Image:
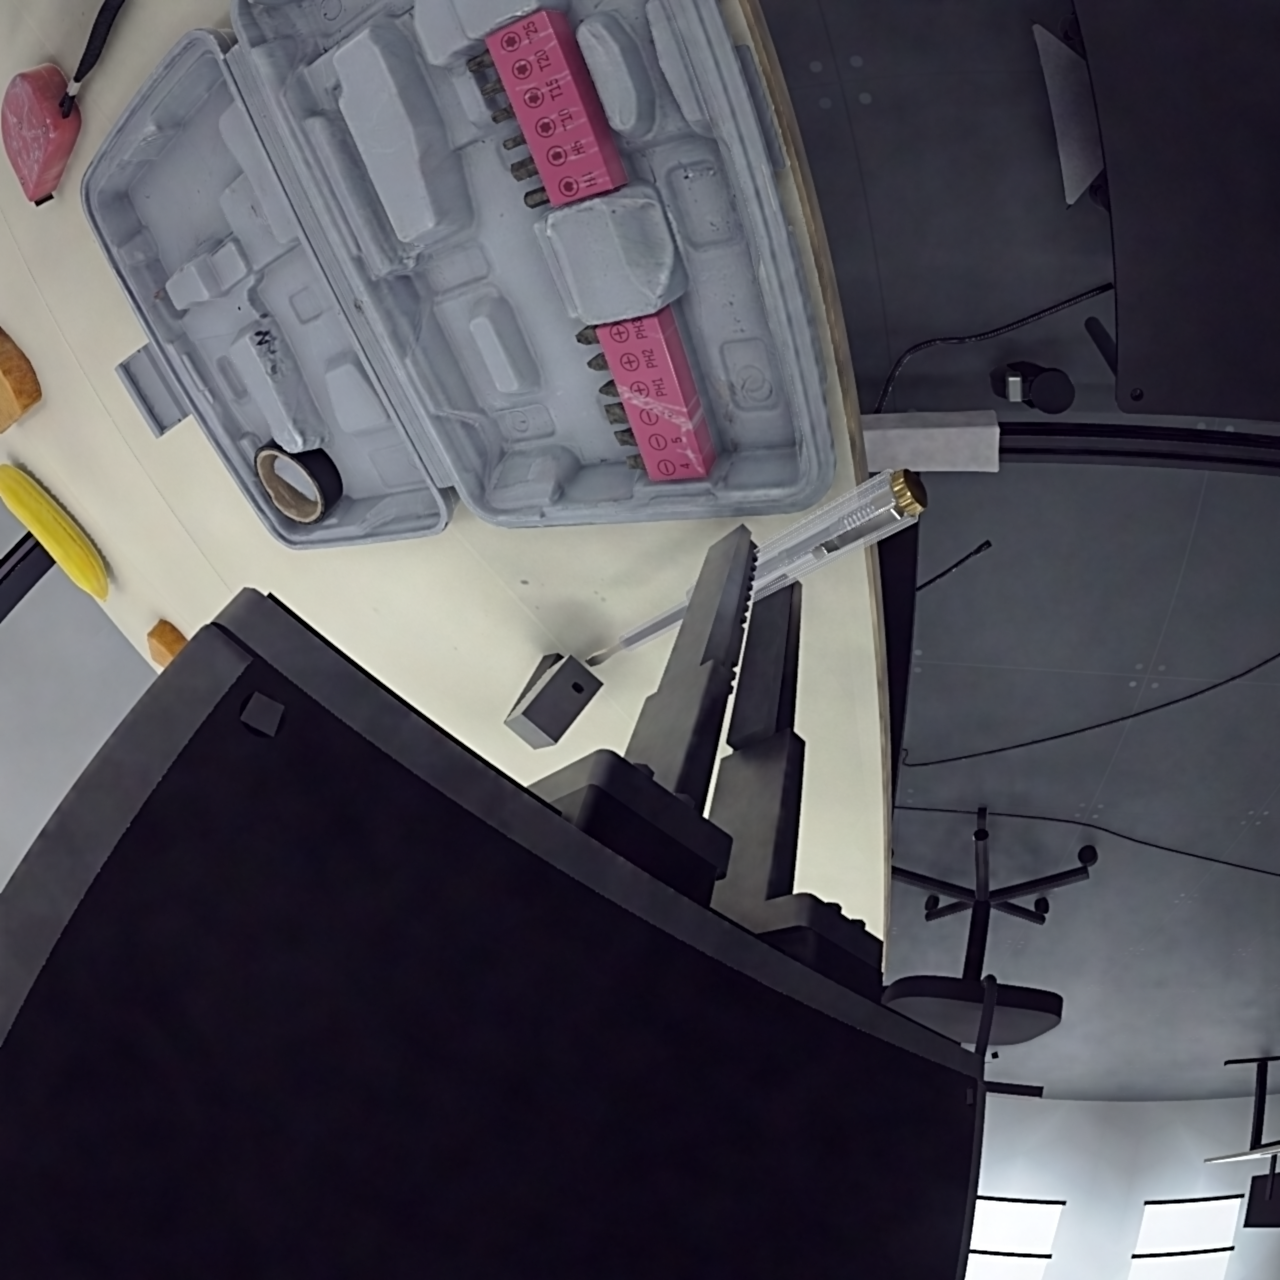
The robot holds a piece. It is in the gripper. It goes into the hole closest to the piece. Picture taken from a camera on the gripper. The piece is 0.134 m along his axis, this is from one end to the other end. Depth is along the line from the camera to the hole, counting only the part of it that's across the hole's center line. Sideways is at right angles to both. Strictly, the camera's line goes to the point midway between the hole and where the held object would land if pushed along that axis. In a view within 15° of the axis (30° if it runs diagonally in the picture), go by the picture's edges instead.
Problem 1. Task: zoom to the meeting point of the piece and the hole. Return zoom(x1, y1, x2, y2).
zoom(540, 600, 650, 710)
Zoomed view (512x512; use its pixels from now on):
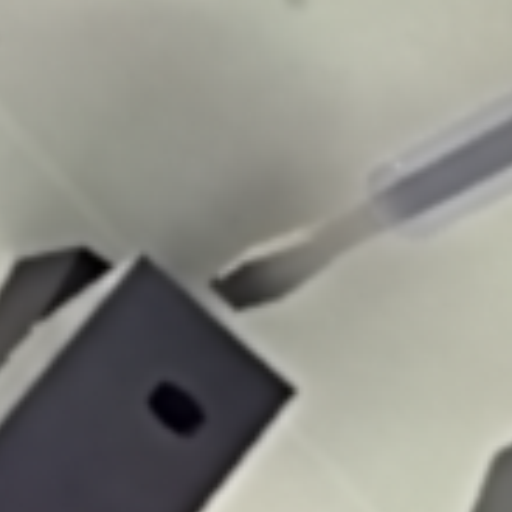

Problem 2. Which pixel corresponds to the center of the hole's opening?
(176, 409)

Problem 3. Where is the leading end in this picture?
(223, 297)

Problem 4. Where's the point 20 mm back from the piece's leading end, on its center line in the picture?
(374, 215)

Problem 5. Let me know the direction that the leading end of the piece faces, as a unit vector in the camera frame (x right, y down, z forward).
[-0.60, 0.32, 0.74]

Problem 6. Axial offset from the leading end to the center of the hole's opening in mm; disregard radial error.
15.8 mm

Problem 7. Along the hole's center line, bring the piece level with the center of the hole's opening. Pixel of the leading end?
(168, 330)

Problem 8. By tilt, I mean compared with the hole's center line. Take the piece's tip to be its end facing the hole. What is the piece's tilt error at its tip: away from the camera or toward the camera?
The tip is off by 18° toward the camera.

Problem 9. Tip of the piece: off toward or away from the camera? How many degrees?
Toward, 18°

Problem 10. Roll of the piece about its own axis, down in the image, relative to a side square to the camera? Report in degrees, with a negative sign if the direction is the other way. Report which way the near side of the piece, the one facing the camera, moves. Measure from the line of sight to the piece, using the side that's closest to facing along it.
22

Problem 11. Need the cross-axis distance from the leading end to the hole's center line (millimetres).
6.5 mm
